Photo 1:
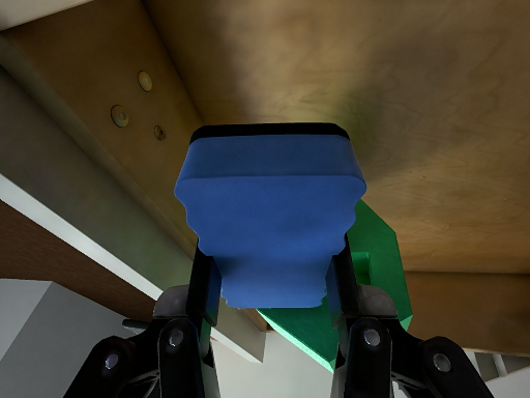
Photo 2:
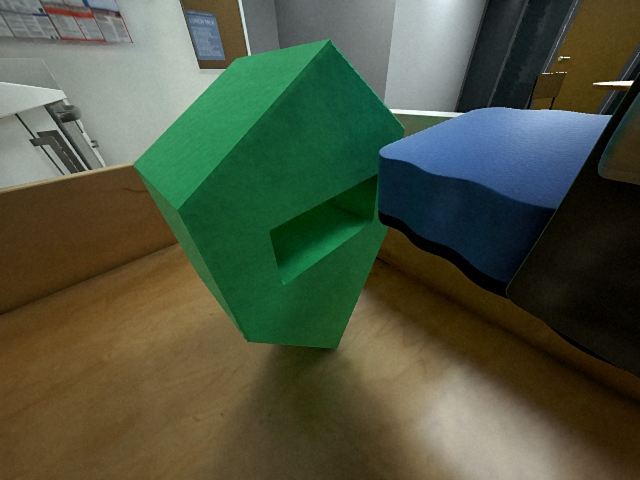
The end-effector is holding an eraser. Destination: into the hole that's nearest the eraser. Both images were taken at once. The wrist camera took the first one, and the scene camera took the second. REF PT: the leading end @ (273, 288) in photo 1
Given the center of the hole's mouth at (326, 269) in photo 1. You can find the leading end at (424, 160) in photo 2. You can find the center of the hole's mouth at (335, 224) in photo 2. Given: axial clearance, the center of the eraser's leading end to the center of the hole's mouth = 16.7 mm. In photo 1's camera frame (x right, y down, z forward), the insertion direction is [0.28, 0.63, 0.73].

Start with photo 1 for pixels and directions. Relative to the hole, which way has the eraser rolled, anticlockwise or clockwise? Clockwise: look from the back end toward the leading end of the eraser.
Anticlockwise
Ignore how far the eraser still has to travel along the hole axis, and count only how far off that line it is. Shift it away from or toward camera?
Away
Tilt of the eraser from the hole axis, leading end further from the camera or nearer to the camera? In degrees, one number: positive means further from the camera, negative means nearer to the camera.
6
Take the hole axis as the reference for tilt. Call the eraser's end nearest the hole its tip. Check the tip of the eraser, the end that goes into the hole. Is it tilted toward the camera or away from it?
Away from it
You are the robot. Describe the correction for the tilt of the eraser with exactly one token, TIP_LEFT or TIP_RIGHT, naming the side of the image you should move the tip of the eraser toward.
TIP_RIGHT
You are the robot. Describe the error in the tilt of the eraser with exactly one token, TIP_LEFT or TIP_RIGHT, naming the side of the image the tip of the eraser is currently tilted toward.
TIP_LEFT
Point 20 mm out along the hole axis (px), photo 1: (322, 254)
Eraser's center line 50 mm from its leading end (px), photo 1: (272, 247)
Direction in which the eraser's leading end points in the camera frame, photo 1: [0.04, 0.63, 0.78]
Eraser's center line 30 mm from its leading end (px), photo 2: (525, 189)
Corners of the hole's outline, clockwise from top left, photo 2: (268, 230), (378, 172), (373, 221), (282, 286)
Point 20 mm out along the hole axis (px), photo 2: (380, 246)
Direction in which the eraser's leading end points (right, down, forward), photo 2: [-0.51, -0.50, 0.70]
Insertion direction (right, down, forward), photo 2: [-0.70, -0.40, 0.59]
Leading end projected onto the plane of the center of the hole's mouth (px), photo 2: (382, 153)
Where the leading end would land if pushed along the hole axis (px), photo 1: (280, 298)
